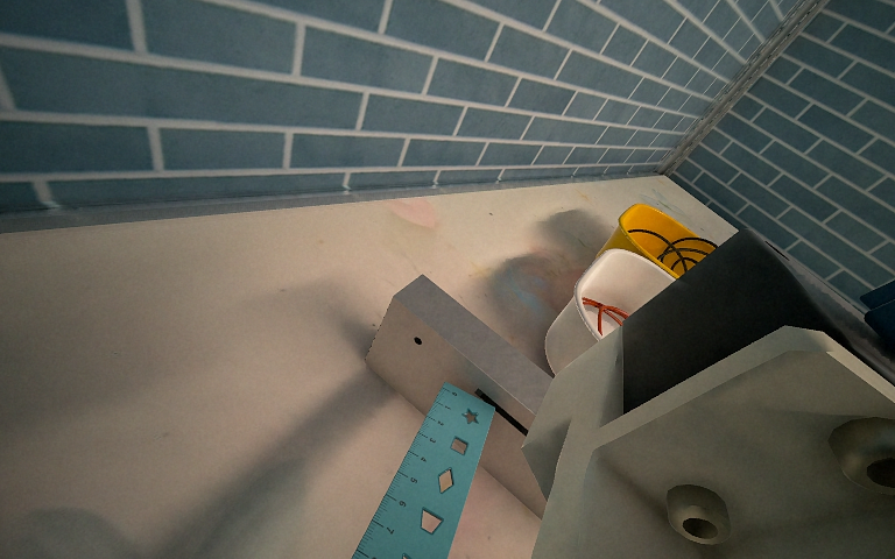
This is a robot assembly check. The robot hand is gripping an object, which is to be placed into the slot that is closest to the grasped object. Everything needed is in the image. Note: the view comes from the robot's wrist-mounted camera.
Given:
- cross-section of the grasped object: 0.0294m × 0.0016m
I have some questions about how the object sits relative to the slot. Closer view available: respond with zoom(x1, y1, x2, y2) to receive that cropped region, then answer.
zoom(230, 199, 590, 559)
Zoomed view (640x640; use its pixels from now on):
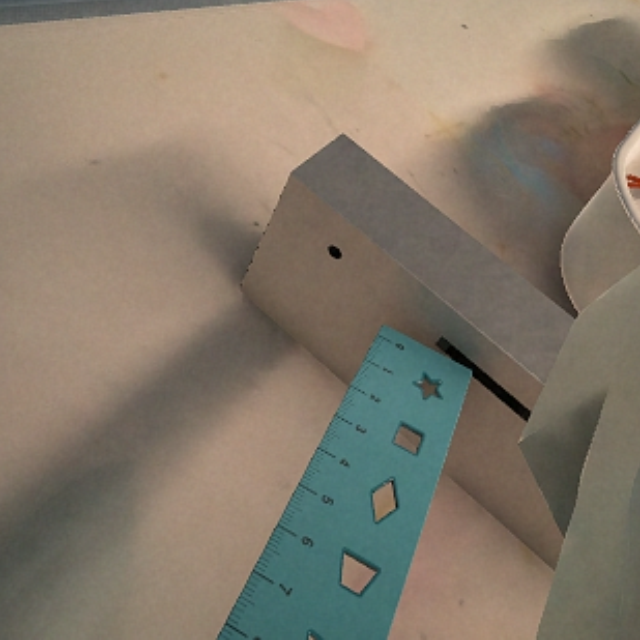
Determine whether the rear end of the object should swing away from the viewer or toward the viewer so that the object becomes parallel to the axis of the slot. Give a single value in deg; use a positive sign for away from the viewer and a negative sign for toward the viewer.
6.7
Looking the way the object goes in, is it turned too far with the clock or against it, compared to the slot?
Against it
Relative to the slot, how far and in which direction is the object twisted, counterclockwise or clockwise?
It's twisted 9.3° counterclockwise.
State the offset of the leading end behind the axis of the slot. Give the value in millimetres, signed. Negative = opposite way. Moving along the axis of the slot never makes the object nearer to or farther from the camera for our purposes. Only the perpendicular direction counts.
-1
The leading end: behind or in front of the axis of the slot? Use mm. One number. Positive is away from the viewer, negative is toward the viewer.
-1
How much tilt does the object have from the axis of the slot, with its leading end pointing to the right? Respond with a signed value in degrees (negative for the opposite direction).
-9.3
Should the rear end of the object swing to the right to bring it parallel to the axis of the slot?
No
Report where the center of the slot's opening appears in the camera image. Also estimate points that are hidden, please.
(491, 385)
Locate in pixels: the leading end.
(426, 348)
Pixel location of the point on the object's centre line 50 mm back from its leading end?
(363, 498)
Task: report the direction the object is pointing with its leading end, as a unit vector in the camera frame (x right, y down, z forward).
[0.34, -0.42, 0.84]
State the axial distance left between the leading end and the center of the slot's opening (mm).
3 mm
